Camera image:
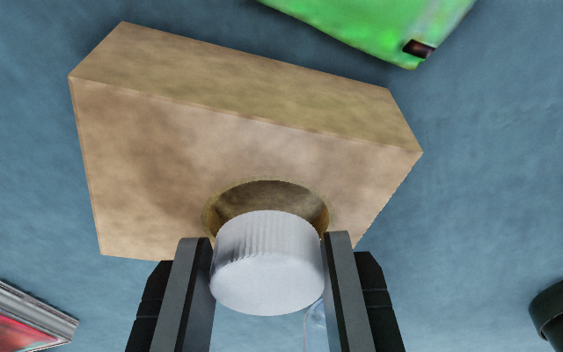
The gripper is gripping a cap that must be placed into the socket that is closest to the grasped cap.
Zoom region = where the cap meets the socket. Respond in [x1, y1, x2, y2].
[190, 90, 410, 310]
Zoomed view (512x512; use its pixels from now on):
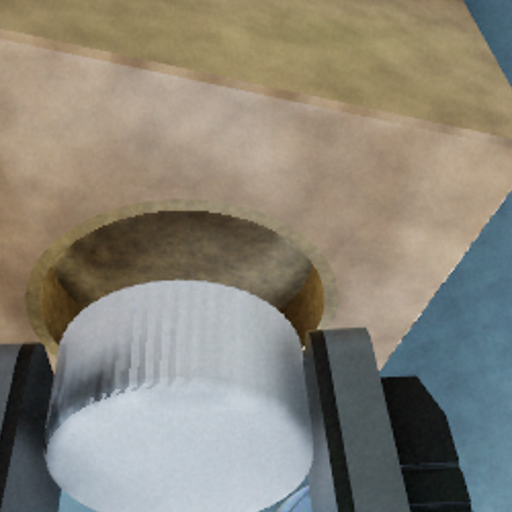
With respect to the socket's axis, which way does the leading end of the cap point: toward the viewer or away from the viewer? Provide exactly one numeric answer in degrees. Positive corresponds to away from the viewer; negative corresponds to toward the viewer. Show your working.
If it were straight, the cap would be seen about 55° from end-on
It's seen about 53° from end-on
Its tail end leans 55 - 53 = 2° toward the viewer, so its leading end points away from the viewer
So: 2
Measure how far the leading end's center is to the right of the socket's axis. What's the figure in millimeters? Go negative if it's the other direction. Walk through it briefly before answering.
Leading end at (181, 354), socket at (183, 312)
Gap along the axis ≈ 4.2 mm
Pushed straight in, it lands at (181, 329)
Its miss has a component of 1.9 px to the left
Scale that way ≈ 7.43 px/mm
Offset = 1.9 / 7.43 = 0.3 mm
So: -0.3
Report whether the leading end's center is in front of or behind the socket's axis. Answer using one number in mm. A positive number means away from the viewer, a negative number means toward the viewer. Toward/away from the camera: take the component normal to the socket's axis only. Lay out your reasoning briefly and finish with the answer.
Leading end at (181, 354), socket at (183, 312)
Gap along the axis ≈ 4.2 mm
Pushed straight in, it lands at (181, 329)
Its miss has a component of 17.2 px away from the viewer
Scale that way ≈ 4.61 px/mm
Offset = 17.2 / 4.61 = 3.7 mm
So: 3.7
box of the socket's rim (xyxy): [40, 210, 323, 390]
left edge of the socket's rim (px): (40, 312)
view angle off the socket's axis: 52°
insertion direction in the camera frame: [-0.03, -0.68, 0.73]
